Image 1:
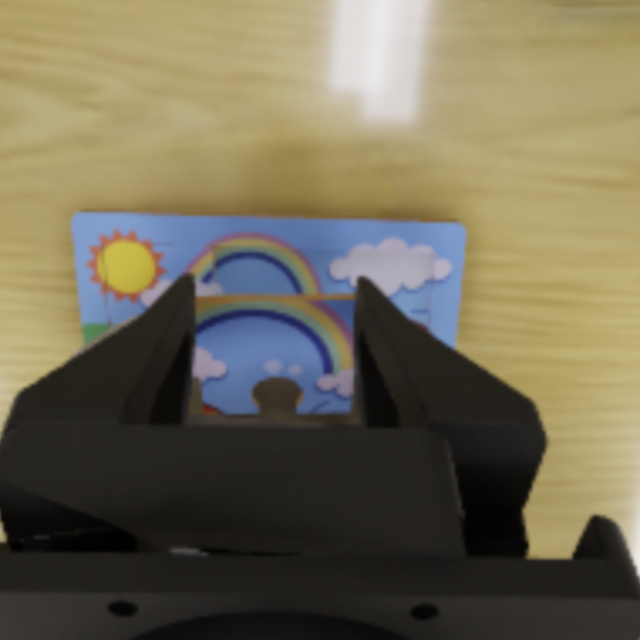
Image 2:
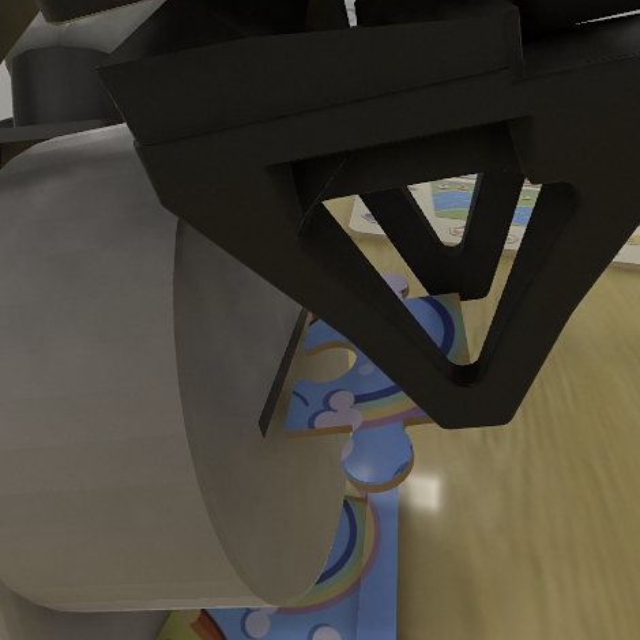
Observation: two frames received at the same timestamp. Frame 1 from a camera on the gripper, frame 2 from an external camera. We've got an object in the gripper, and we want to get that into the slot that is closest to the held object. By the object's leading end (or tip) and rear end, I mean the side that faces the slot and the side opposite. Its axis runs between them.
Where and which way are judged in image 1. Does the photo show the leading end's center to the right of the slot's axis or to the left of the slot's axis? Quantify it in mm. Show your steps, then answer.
Leading end at (277, 410), slot at (236, 422)
Gap along the axis ≈ 2.2 mm
Pushed straight in, it lands at (277, 416)
Its miss has a component of 41.2 px to the right
Scale that way ≈ 3.44 px/mm
Offset = 41.2 / 3.44 = 12.0 mm
Final answer: 12.0 mm right
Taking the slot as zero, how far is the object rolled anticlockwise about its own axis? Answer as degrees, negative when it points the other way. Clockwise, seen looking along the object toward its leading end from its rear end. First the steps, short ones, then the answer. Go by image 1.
Across its leading end, its midline runs from (204, 411) to (350, 409)
Matched to the slot, that would run from (205, 406) to (350, 415)
So it's rolled about 6° anticlockwise
Final answer: 6
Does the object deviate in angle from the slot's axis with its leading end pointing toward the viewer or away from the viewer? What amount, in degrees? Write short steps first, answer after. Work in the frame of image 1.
Leading end at (277, 410)
30 mm back along its center line: (275, 333)
If it were straight, that would be at (276, 332)
The difference has a component of 1.4 px toward the viewer
At about 2.46 px/mm, that's 1.4 / 2.46 = 0.6 mm
Its rear end leans asin(0.6 / 30) = 1° that way, so its leading end points away from the viewer
Final answer: 1° away
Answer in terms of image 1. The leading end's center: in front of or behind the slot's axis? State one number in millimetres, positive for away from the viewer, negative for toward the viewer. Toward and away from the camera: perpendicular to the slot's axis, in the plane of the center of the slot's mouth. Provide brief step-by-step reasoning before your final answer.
Image 1: leading end at (277, 410), slot at (236, 422)
Image 2: leading end at (300, 367), slot at (297, 331)
Let g be the gap along the axis, d the offset away from image 1's camera, and s the offset to the right in image 1
s ≈ 12.0 mm
In image 1 it looks 2.6 mm out along the axis: 0.68 g + 0.73 d - 0.03 s = 2.6
In image 2 it looks -0.3 mm out along the axis: 0.95 g + 0.19 d - 0.23 s = -0.3
Solving: g = 2.2 mm, d = 2.0 mm
Final answer: 2.0
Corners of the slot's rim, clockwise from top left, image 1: (113, 408), (366, 425), (365, 437), (108, 419)
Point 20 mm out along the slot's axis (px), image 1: (233, 372)
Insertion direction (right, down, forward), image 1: [0.01, 0.78, 0.63]
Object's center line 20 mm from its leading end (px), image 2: (377, 357)
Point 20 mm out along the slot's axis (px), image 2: (369, 322)
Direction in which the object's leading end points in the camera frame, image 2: [-0.97, 0.17, 0.17]
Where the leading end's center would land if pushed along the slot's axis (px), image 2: (292, 368)
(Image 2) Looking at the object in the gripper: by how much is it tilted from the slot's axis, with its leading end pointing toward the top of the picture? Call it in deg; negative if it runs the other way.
-1
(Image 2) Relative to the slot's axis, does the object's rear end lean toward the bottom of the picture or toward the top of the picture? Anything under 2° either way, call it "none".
none
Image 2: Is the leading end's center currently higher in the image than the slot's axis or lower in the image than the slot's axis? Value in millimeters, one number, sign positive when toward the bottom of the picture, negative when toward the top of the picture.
9.5
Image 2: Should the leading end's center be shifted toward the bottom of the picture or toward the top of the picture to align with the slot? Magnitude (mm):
9.5 mm up
